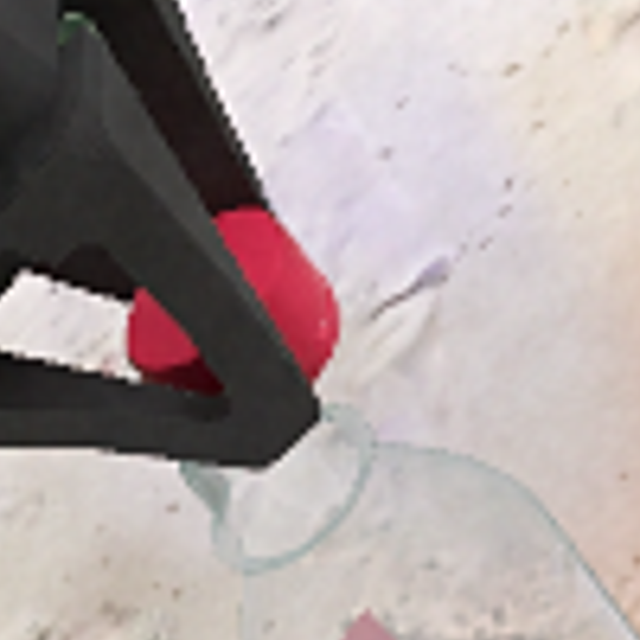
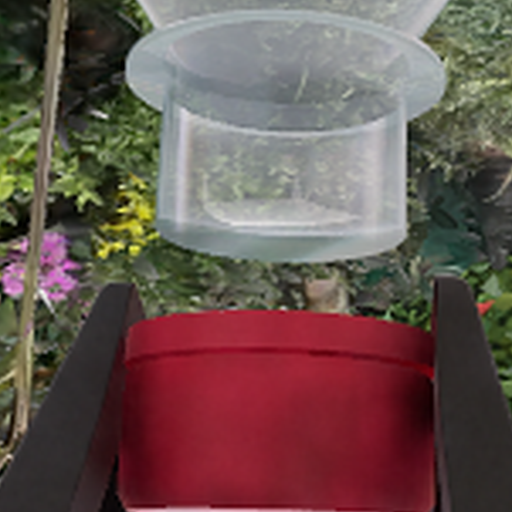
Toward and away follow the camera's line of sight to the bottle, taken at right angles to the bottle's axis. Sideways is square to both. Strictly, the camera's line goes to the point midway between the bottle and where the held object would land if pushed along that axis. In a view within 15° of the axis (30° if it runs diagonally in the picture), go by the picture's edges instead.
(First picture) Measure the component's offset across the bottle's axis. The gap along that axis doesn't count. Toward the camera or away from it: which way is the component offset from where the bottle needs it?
Toward
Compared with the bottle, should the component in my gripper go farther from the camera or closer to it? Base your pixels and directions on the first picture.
It should go farther from the camera.
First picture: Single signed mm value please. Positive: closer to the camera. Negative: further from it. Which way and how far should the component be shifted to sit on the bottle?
-4.1
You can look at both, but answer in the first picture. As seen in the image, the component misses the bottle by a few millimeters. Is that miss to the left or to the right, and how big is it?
To the right, 8.4 mm
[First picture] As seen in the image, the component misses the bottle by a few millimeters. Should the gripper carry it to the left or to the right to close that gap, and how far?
To the left, 8.4 mm
